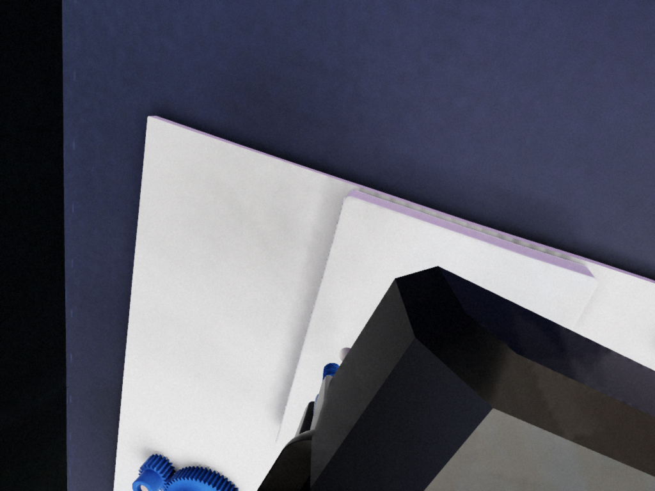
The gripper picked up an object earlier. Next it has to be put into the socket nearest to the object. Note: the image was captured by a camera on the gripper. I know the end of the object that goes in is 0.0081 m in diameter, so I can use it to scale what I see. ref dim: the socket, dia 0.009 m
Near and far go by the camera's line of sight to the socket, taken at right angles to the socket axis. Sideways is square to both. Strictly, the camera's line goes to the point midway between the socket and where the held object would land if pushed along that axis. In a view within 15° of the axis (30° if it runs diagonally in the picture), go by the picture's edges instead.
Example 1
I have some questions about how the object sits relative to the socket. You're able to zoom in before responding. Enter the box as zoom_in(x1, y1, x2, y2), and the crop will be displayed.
zoom_in(280, 310, 380, 410)
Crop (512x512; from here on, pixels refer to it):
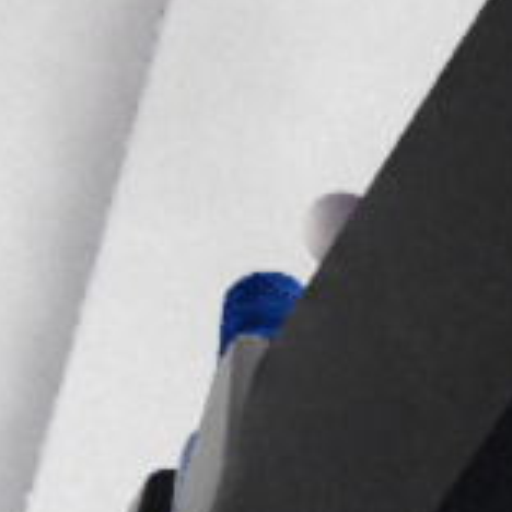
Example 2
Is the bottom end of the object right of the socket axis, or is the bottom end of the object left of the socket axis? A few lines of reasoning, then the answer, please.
Leading end at (267, 305), socket at (347, 235)
Gap along the axis ≈ 13.9 mm
Pushed straight in, it lands at (306, 222)
Its miss has a component of 42.1 px left
Scale that way ≈ 10.63 px/mm
Offset = 42.1 / 10.63 = 4.0 mm
Answer: Left
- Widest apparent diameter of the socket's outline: 97 px
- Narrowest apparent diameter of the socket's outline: 78 px
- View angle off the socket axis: 35°
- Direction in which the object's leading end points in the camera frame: [0.06, -0.37, 0.93]
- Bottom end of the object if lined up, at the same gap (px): (310, 318)
